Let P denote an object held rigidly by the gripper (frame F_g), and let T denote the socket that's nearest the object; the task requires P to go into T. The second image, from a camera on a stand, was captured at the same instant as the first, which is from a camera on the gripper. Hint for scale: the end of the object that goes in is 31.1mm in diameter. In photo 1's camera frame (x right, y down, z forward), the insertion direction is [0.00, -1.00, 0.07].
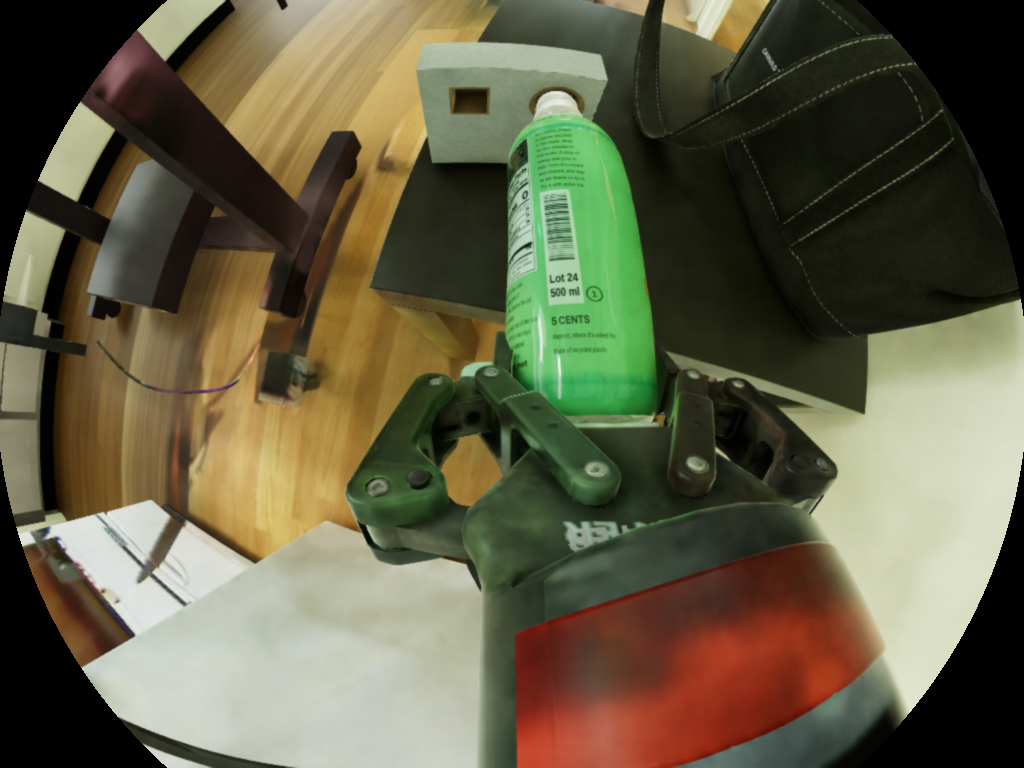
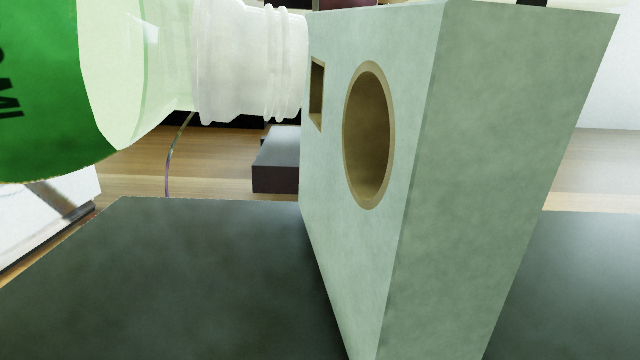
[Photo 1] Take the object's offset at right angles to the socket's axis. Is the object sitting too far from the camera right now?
No
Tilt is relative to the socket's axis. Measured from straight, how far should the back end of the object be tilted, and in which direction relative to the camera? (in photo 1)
5.1°, away from the camera
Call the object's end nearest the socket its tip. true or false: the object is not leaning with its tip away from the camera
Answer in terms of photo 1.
false
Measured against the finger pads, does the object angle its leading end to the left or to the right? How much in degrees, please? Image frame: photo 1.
left, 0.5°
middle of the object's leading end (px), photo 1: [556, 104]
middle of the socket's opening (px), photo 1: [556, 106]
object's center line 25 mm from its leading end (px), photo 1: [558, 126]
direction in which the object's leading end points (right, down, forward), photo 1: [0.00, -0.99, 0.16]
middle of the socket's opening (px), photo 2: [362, 137]
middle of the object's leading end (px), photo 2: [297, 69]
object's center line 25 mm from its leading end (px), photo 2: [195, 56]
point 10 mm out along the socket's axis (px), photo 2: [328, 137]
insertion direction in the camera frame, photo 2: [0.97, -0.04, 0.22]
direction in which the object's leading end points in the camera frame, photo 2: [0.96, 0.04, 0.26]
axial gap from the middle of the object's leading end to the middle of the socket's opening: 18.2 mm
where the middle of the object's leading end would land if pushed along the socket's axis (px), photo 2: [363, 71]
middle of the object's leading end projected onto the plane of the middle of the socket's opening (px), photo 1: [554, 89]
